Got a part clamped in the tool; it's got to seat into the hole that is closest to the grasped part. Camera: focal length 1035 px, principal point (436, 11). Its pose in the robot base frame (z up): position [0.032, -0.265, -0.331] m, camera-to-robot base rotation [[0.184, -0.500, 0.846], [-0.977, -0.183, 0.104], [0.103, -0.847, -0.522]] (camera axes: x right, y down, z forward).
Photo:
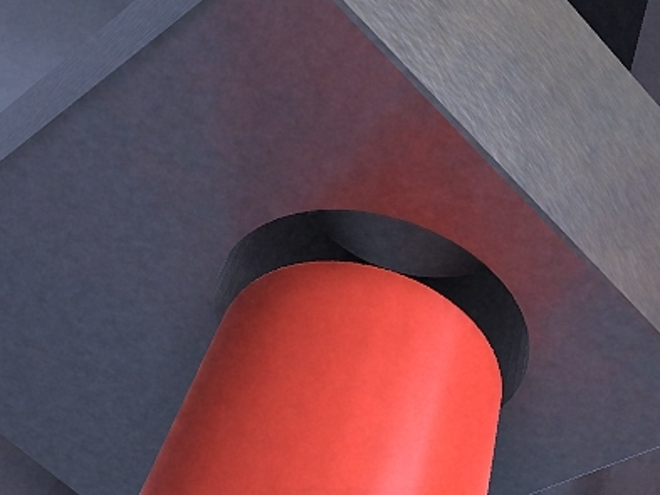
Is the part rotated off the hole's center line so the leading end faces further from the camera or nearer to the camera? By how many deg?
1° further
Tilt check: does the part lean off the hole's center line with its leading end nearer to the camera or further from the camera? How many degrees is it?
1° further
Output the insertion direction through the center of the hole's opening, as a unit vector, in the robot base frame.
[1.00, 0.00, 0.00]
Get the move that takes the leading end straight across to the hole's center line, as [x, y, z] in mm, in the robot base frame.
[0.0, -0.2, 2.8]
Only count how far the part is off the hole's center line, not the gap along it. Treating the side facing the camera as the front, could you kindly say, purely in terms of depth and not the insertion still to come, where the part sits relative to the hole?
Behind it
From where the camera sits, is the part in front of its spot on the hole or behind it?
behind
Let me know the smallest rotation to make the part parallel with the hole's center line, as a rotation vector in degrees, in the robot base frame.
[0, -1, 0]
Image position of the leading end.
(360, 365)
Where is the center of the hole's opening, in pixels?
(368, 332)
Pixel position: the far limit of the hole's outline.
(338, 428)
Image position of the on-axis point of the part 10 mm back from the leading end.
(340, 427)
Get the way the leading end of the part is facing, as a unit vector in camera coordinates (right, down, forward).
[0.18, -0.48, 0.86]
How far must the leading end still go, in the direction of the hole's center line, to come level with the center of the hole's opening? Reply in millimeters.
3 mm
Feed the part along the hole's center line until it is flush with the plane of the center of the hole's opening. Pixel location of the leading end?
(366, 346)
